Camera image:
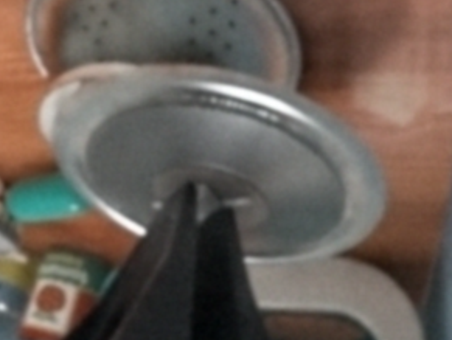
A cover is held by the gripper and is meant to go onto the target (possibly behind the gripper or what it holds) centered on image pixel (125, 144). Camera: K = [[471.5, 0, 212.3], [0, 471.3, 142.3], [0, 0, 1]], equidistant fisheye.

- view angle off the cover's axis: 60°
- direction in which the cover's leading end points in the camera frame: [0.21, -0.79, 0.58]
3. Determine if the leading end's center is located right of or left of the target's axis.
right
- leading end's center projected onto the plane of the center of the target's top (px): [218, 160]
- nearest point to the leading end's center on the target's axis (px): [116, 172]
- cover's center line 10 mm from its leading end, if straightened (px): [206, 218]
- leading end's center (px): [212, 189]
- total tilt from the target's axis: 2°
